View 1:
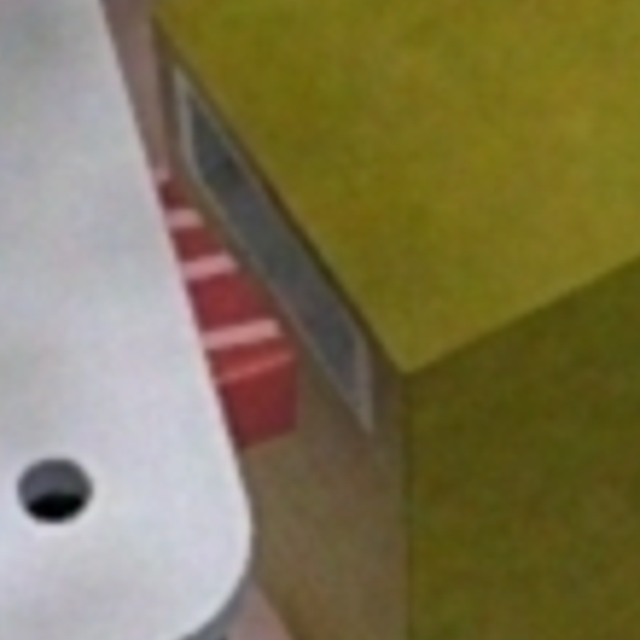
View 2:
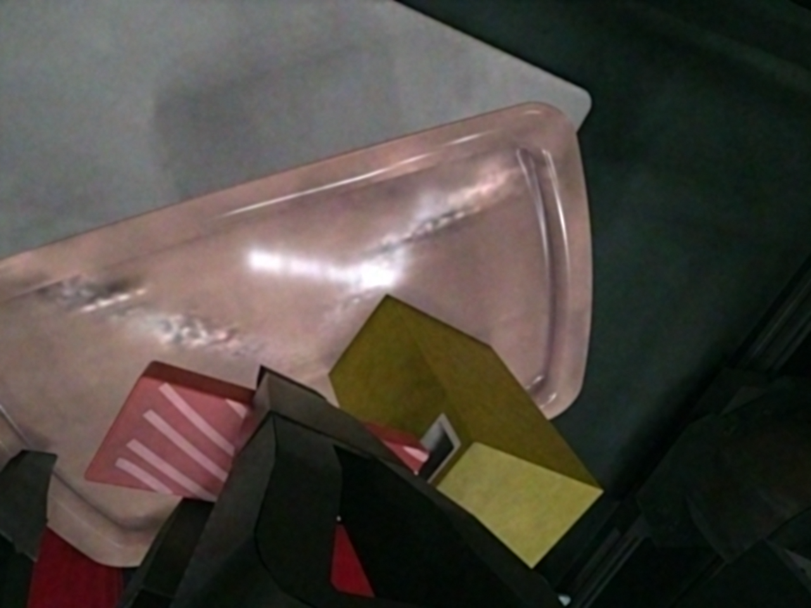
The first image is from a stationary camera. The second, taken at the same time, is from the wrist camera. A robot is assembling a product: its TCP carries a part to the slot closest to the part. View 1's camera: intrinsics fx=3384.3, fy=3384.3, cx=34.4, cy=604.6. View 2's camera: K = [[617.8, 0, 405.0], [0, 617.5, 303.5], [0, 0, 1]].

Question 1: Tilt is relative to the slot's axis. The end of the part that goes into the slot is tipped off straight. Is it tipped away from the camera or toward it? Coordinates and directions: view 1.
away

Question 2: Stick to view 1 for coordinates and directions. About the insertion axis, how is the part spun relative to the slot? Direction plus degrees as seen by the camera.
CCW 9°

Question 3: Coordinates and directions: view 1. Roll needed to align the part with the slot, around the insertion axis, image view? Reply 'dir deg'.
cw 9

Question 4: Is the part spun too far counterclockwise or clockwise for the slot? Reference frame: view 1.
Counterclockwise

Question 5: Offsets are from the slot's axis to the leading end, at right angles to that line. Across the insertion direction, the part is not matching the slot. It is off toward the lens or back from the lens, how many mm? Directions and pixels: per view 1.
Toward the lens, 4.4 mm.

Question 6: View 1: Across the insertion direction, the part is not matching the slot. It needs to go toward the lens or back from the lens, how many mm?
Back from the lens, 4.4 mm.

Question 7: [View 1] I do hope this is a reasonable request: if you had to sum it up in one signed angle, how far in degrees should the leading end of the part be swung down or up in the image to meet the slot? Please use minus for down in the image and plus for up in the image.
+6°

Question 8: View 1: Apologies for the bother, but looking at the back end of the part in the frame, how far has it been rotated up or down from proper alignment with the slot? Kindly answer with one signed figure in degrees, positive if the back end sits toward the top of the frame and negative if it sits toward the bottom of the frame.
+6°

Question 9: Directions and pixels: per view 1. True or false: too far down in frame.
True
